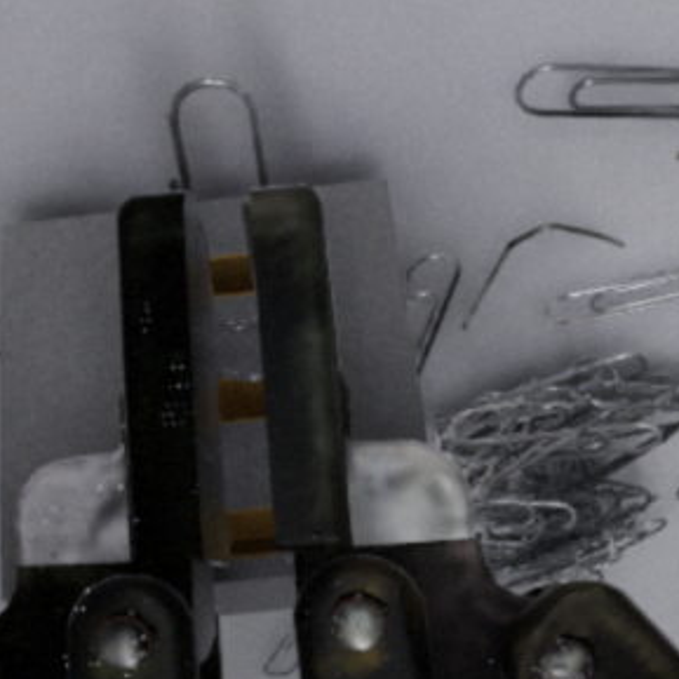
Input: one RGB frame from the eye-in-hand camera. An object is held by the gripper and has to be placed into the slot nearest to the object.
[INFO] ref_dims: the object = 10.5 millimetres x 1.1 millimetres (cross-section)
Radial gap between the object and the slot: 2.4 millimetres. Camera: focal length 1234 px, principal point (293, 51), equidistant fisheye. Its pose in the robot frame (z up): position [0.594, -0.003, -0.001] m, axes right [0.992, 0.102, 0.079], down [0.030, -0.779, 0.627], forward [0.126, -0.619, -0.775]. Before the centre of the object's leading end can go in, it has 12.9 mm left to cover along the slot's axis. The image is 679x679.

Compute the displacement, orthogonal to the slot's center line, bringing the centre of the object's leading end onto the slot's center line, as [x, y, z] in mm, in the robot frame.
[-0.7, 0.5, -2.6]
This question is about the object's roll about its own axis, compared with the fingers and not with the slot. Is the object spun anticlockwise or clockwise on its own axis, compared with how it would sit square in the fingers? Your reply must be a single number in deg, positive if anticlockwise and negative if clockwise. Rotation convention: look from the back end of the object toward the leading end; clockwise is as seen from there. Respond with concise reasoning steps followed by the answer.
Across its leading end, its midline runs from (230, 382) to (282, 377)
Square in the fingers, that would run from (230, 382) to (282, 378)
So it's rolled about 1° anticlockwise
Final answer: 1
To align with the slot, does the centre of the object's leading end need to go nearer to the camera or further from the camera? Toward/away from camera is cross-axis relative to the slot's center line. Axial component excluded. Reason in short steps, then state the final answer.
Leading end at (256, 380), slot at (260, 396)
Gap along the axis ≈ 12.9 mm
Pushed straight in, it lands at (266, 414)
Its miss has a component of 18.7 px nearer to the camera
Scale that way ≈ 6.86 px/mm
Offset = 18.7 / 6.86 = 2.7 mm
Final answer: Further
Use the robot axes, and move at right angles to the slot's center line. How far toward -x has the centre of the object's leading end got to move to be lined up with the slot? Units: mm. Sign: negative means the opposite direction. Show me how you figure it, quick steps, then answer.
Move to the right ≈ -0.1 mm, along [0.95, 0.25, -0.18]
Move further from the camera ≈ 2.7 mm, along [-0.23, 0.20, -0.95]
x: -0.1 × 0.95 + 2.7 × -0.23 = -0.7 mm
Final answer: 0.7
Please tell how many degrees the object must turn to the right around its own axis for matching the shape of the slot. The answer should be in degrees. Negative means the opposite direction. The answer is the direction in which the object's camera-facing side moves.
1
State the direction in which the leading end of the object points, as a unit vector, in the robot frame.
[0.19, -0.98, 0.02]
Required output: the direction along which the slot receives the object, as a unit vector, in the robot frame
[0.20, -0.95, -0.24]
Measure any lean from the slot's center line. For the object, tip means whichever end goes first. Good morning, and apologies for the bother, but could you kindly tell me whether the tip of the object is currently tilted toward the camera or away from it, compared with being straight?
Toward
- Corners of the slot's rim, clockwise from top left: (203, 383), (313, 370), (318, 409), (206, 423)
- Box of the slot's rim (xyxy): [203, 370, 318, 423]
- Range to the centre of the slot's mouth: 16.9 cm
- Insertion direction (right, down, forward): [0.08, 0.59, 0.80]
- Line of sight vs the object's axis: 37 degrees
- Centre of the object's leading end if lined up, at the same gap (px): (249, 361)
